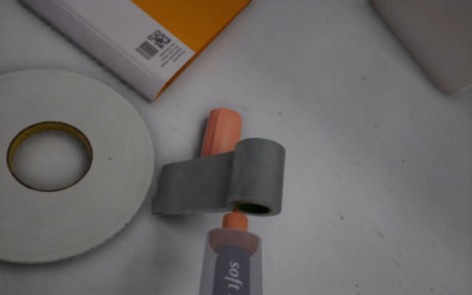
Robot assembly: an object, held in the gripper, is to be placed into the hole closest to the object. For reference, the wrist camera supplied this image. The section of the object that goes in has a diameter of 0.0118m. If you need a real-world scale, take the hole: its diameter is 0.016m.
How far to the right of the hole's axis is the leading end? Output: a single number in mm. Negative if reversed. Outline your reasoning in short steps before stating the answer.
Leading end at (236, 208), hole at (253, 208)
Gap along the axis ≈ 0.7 mm
Pushed straight in, it lands at (236, 206)
Its miss has a component of 17.3 px left
Scale that way ≈ 2.09 px/mm
Offset = 17.3 / 2.09 = 8.3 mm
=> -8.3
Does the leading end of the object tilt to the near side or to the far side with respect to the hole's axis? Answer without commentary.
Far side
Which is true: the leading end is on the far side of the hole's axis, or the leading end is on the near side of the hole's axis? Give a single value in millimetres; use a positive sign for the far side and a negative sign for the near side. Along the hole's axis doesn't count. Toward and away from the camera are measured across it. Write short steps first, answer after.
Leading end at (236, 208), hole at (253, 208)
Gap along the axis ≈ 0.7 mm
Pushed straight in, it lands at (236, 206)
Its miss has a component of 0.3 px to the far side
Scale that way ≈ 0.58 px/mm
Offset = 0.3 / 0.58 = 0.5 mm
=> 0.5
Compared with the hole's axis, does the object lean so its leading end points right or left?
Left
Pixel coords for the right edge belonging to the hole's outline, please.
(270, 211)
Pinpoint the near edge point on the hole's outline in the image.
(254, 204)
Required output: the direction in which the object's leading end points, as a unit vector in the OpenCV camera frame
[0.04, -0.65, 0.76]
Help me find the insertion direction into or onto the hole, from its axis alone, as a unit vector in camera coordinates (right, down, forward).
[0.13, -0.89, 0.44]
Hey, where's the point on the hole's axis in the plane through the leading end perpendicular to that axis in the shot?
(253, 210)
